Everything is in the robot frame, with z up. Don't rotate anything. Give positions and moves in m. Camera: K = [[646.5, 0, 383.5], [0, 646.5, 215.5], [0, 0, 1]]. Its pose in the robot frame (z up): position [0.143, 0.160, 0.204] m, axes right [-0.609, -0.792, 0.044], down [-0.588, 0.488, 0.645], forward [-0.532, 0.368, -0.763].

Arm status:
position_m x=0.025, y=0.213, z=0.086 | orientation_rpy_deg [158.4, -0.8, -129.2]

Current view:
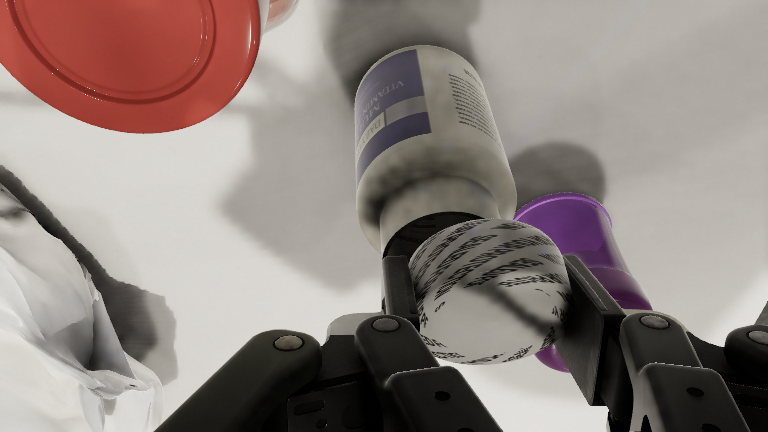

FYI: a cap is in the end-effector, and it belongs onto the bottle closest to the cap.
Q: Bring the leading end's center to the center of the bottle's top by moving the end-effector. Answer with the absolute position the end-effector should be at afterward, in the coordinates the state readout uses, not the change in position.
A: x=0.028, y=0.221, z=0.080
